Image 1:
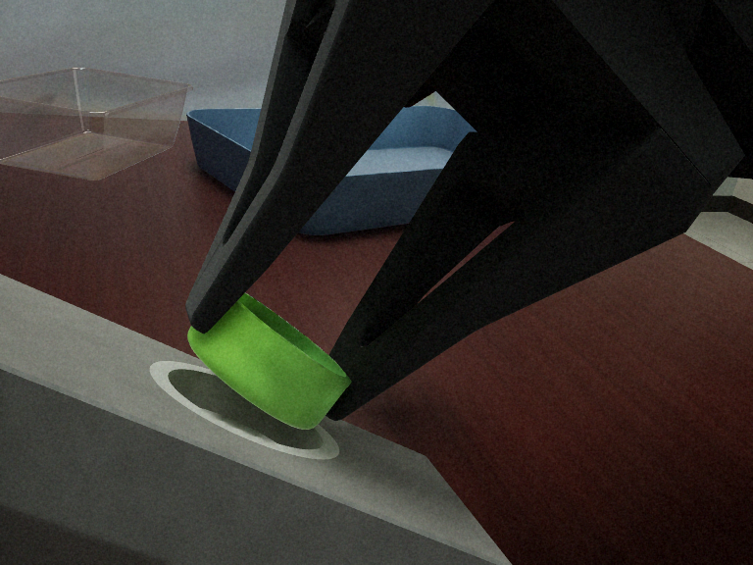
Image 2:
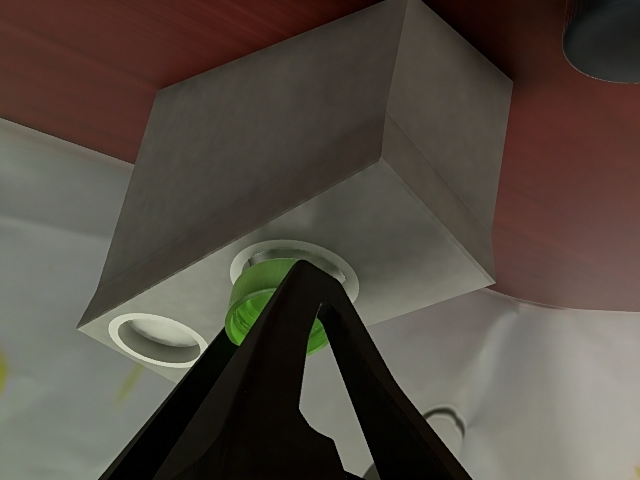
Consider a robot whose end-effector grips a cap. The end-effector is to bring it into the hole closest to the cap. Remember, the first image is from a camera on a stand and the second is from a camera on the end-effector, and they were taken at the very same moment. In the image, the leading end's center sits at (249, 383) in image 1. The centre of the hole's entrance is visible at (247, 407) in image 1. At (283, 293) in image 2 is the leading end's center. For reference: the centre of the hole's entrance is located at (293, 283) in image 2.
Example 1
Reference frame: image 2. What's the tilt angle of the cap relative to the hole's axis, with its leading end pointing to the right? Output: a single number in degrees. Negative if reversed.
-8
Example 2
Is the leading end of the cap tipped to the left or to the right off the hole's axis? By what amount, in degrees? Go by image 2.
left, 8°
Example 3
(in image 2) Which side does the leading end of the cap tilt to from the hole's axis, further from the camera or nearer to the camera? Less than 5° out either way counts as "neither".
further
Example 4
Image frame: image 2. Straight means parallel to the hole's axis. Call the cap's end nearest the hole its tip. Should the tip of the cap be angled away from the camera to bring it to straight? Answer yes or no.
no
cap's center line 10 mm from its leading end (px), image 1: (280, 342)
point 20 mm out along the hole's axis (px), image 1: (293, 314)
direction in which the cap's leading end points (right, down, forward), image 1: [-0.61, 0.79, -0.03]
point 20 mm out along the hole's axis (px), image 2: (280, 341)
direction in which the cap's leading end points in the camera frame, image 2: [-0.02, -0.65, 0.76]
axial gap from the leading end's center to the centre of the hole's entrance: 4.0 mm
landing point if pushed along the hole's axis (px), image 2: (286, 282)
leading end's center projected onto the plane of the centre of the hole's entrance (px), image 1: (239, 402)
